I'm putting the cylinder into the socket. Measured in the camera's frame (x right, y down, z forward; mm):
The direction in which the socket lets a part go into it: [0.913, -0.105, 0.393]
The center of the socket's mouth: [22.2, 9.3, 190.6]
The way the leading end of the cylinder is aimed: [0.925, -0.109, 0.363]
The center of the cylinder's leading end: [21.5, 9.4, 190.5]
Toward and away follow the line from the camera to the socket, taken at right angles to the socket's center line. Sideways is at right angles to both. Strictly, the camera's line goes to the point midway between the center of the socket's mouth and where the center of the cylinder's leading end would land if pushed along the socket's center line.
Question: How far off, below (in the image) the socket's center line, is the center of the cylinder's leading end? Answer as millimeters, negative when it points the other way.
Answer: 0.1
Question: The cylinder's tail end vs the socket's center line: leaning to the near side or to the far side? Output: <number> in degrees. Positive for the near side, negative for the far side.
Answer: -2
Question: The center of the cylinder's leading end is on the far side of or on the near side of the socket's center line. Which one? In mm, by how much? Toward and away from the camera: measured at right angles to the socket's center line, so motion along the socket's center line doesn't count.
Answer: far side, 0.1 mm
